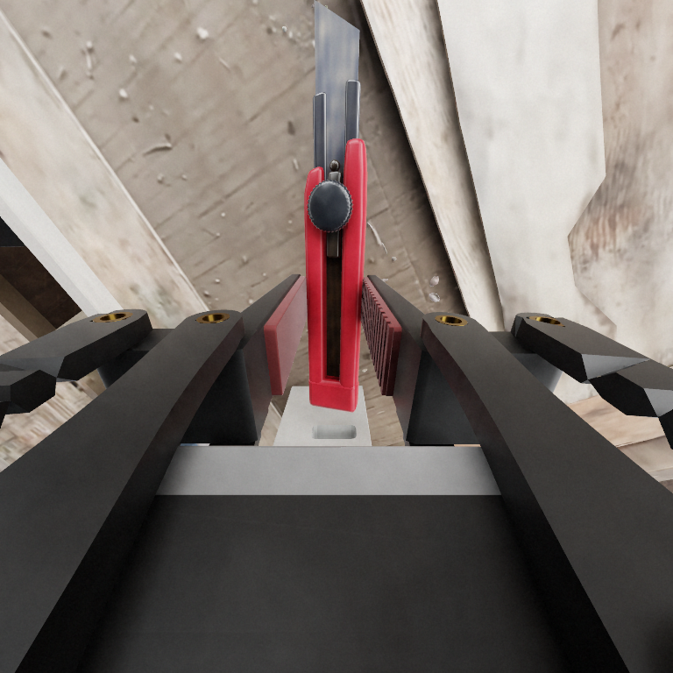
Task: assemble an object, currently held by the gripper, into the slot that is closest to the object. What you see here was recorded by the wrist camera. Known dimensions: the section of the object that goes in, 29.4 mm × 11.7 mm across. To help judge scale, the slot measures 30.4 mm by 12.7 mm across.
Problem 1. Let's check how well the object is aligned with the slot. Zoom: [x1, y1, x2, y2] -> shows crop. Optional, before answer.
[210, 220, 470, 480]
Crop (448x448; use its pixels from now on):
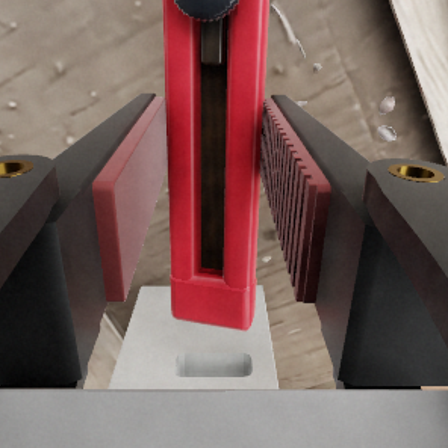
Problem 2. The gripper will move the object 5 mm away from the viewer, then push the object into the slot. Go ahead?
No. Twist the object 15 degrees anticlockwise, as seen from its back end. Then make that move, and guide it straight in.
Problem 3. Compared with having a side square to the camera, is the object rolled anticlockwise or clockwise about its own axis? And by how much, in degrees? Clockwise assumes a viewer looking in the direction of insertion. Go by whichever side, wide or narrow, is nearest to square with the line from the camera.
clockwise, 16 degrees
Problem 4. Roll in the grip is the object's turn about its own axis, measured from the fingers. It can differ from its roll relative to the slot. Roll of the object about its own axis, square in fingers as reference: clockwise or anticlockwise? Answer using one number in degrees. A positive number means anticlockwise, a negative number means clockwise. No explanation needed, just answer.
-16
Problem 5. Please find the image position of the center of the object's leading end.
(212, 319)
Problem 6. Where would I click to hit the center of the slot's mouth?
(213, 364)
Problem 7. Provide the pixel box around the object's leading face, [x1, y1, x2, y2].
[170, 304, 254, 335]
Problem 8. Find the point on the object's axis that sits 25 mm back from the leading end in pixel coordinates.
(213, 257)
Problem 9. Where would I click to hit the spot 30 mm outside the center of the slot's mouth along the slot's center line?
(211, 300)
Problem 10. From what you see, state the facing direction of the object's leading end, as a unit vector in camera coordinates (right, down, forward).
[-0.01, 0.94, 0.34]
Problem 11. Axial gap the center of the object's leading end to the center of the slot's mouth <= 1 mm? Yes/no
no
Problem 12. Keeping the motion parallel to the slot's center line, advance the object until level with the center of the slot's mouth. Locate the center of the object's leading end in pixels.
(214, 373)
